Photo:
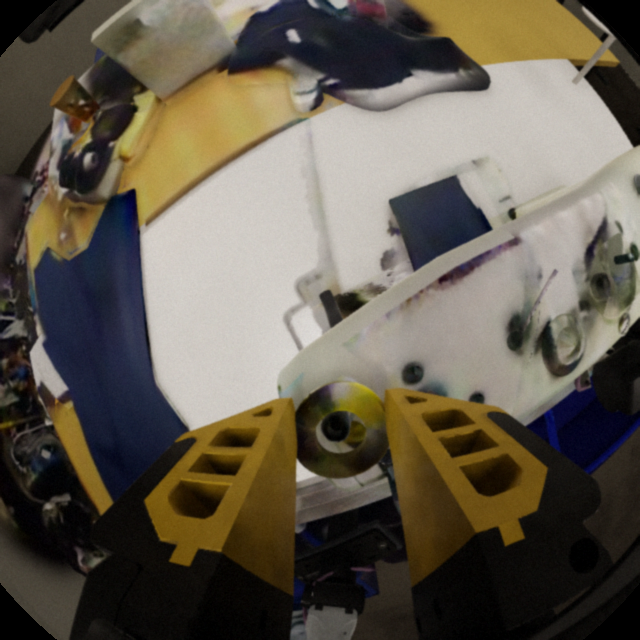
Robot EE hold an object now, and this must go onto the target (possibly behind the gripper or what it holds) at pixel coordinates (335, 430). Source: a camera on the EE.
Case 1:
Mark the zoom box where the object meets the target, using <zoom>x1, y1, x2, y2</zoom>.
<zoom>280, 350, 430, 500</zoom>
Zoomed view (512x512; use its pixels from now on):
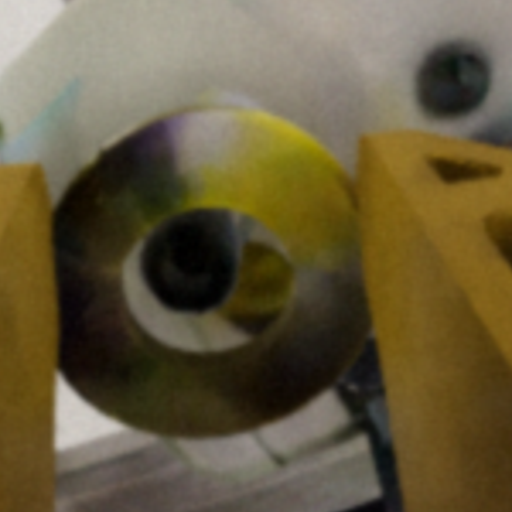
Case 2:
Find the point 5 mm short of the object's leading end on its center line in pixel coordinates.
x=204, y=290
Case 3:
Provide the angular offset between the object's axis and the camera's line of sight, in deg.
20
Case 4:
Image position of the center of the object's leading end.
x=203, y=273
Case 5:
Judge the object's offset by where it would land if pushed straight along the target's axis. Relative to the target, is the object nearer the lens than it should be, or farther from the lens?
Nearer
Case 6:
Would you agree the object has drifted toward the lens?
Yes
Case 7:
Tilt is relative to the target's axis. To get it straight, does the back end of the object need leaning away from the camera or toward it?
Away from the camera
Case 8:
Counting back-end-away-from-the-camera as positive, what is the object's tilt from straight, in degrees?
-4 degrees
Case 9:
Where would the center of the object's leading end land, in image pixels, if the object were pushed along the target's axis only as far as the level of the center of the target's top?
x=207, y=254
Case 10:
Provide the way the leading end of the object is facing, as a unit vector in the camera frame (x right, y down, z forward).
[0.05, 0.03, 1.00]
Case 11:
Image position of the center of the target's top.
x=187, y=274
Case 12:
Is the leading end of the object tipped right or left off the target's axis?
Left
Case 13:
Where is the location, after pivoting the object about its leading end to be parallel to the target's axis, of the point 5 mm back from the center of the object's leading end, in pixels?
x=199, y=292
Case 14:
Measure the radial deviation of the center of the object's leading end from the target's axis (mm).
3
